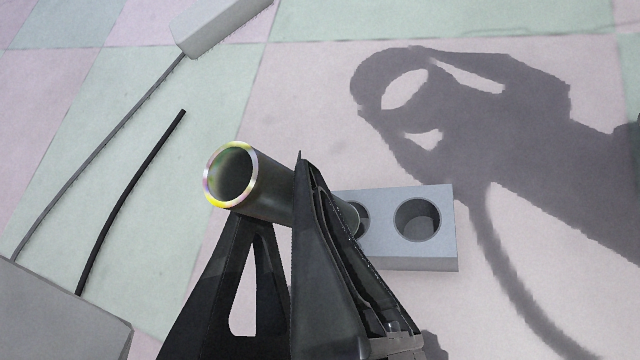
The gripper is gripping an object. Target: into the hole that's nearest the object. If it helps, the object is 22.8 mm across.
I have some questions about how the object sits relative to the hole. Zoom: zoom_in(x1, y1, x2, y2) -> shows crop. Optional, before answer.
zoom_in(250, 170, 420, 340)
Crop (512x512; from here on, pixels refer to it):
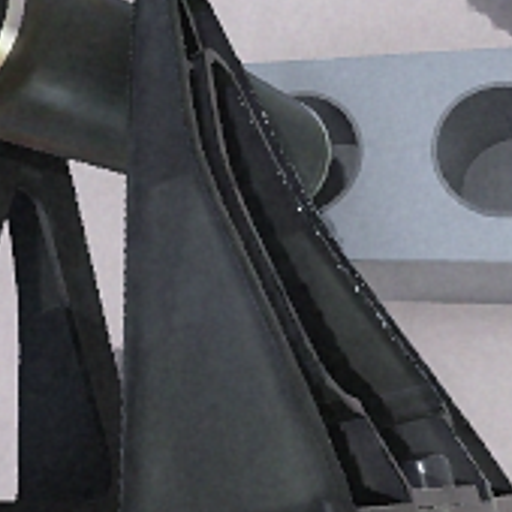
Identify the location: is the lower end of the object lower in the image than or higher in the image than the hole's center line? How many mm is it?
Lower, 2.1 mm
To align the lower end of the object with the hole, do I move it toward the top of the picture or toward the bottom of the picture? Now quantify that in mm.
Up, 2.1 mm
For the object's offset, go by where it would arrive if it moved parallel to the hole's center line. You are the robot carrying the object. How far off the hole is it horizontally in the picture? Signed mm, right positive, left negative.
-2.9 mm
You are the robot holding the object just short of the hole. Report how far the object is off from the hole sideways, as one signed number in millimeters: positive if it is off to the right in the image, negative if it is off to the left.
-2.9 mm
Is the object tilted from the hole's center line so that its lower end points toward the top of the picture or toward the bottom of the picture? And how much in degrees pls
Up, 7°
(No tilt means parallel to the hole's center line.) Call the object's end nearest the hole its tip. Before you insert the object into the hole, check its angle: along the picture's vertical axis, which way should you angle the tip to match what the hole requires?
Down
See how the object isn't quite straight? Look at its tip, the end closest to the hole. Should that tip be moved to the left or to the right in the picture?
Left
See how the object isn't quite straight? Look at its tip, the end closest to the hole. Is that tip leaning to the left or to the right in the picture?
Right
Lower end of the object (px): (274, 155)
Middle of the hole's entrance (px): (297, 153)
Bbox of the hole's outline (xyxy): [240, 95, 357, 213]
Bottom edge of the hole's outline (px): (300, 213)
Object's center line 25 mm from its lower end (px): (220, 132)
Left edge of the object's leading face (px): (220, 162)
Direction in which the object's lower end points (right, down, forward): [0.42, 0.26, 0.87]
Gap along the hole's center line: 6.5 mm
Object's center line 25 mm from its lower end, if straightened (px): (229, 113)
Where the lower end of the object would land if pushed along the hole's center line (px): (284, 164)
